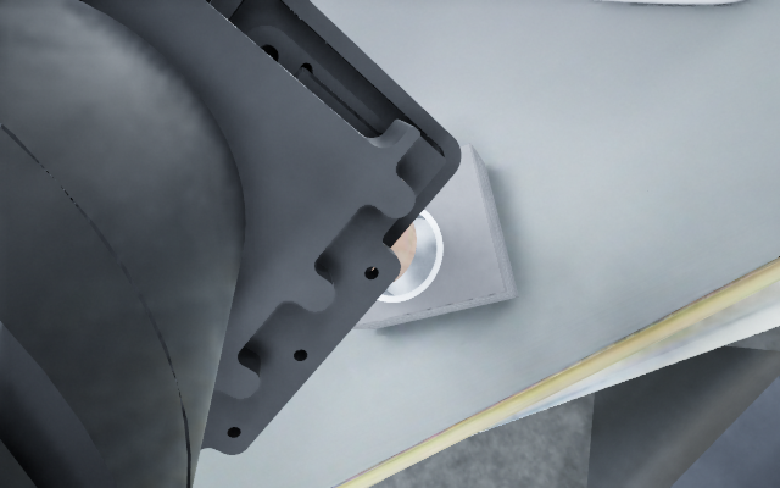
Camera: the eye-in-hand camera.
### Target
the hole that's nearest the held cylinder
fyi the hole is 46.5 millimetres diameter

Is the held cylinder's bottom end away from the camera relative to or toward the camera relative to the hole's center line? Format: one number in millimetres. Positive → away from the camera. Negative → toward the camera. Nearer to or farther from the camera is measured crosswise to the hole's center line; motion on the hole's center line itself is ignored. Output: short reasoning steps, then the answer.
Leading end at x=374, y=243, hole at x=393, y=251
Gap along the axis ≈ 17.9 mm
Pushed straight in, it lands at x=389, y=249
Its miss has a component of 4.5 px away from the camera
Scale that way ≈ 1.75 px/mm
Offset = 4.5 / 1.75 = 2.6 mm
Answer: 2.6
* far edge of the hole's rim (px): x=357, y=236
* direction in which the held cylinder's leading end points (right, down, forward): [0.41, 0.19, 0.89]
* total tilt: 1°
